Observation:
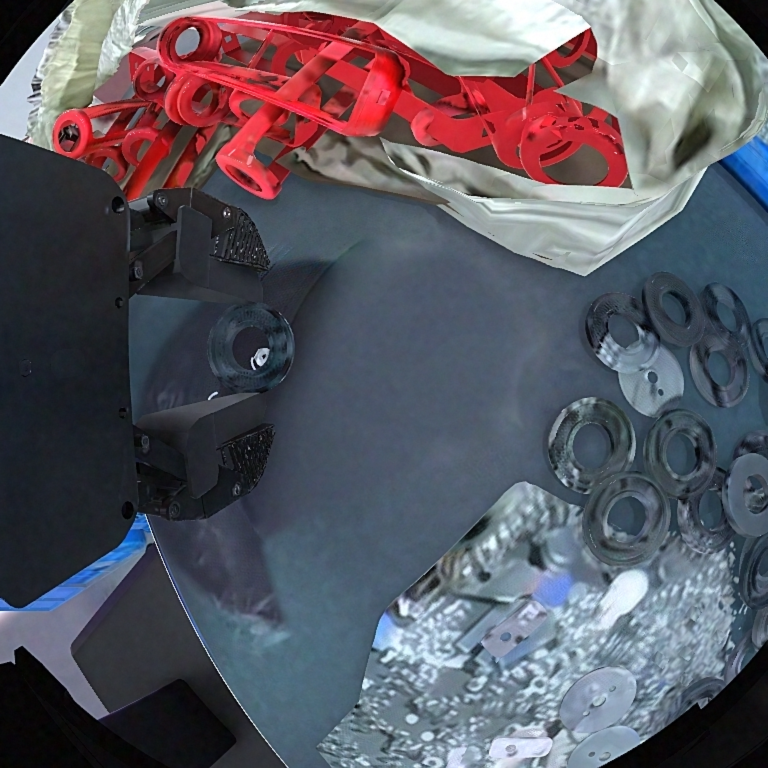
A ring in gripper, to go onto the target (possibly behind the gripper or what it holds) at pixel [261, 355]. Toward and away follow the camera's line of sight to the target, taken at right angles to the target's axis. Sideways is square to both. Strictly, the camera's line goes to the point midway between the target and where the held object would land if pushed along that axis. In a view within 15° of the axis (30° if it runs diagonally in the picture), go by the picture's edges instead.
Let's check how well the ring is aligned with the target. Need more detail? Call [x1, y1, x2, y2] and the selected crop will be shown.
[210, 280, 340, 410]
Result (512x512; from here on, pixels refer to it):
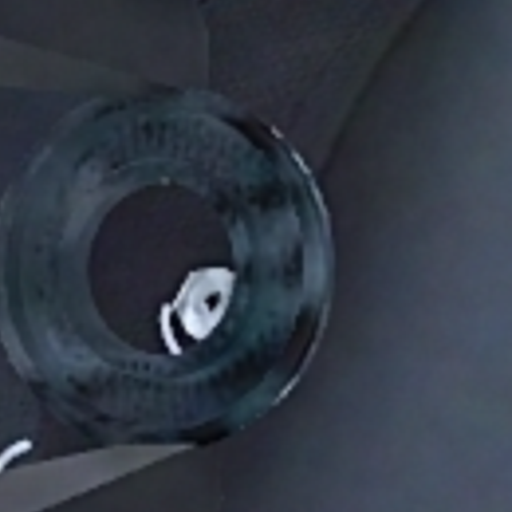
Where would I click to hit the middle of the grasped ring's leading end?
(165, 268)
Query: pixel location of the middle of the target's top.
(203, 296)
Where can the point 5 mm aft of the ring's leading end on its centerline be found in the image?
(151, 268)
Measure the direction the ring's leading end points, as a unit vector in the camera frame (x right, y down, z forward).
[0.02, -0.09, 1.00]
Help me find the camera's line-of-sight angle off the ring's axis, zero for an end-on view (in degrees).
21 degrees
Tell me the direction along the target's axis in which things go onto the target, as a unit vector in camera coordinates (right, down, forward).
[0.17, 0.27, 0.95]
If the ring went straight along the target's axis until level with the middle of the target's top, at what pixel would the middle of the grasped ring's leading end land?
(201, 296)
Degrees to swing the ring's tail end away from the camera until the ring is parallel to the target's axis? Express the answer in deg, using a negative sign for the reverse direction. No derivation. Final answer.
19
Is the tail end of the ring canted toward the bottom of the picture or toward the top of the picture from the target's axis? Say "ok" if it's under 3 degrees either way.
down
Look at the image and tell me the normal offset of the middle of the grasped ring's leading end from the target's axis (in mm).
0.3 mm
